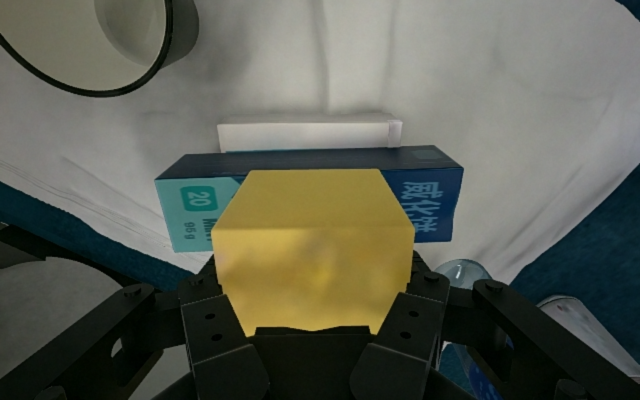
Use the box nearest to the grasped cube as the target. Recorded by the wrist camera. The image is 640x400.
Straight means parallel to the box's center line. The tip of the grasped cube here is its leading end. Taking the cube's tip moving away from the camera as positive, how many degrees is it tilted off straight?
4°
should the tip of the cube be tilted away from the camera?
no
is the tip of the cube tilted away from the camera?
yes
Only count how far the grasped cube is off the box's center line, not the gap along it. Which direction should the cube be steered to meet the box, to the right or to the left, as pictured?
It should be steered to the left.
